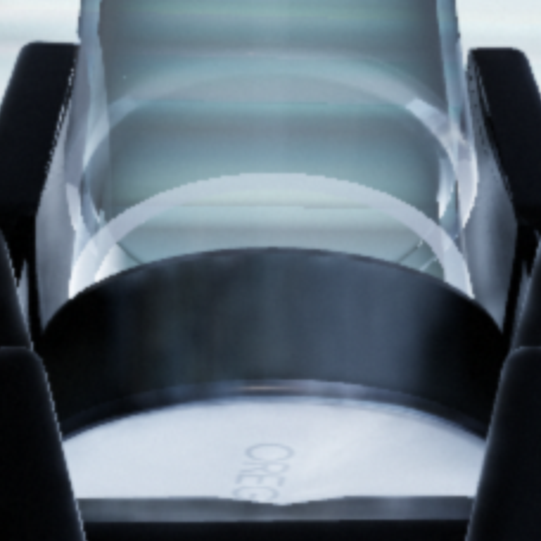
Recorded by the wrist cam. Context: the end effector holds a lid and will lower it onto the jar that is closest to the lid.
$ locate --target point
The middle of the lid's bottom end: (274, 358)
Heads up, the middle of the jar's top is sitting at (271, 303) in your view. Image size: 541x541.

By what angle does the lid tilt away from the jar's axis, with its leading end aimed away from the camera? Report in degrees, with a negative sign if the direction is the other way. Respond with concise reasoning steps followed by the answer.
If it were straight, the lid would be seen about 56° from end-on
It's seen about 65° from end-on
Its back end leans 65 - 56 = 9° away from the camera, so its leading end points towards the camera
Answer: -9

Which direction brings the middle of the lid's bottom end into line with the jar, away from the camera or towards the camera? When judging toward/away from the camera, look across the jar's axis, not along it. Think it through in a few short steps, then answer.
Leading end at (274, 358), jar at (271, 303)
Gap along the axis ≈ 4.0 mm
Pushed straight on, it lands at (274, 324)
Its miss has a component of 20.8 px away from the camera
Scale that way ≈ 6.03 px/mm
Offset = 20.8 / 6.03 = 3.4 mm
Answer: towards

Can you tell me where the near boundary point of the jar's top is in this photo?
(270, 171)

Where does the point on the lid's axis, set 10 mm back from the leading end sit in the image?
(272, 457)

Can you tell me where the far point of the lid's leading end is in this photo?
(274, 446)

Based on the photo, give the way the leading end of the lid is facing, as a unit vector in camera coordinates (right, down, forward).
[-0.02, -0.83, 0.56]

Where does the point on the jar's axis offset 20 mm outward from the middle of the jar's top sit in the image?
(271, 490)

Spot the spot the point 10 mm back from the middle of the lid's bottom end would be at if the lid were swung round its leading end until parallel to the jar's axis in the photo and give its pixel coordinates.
(274, 450)
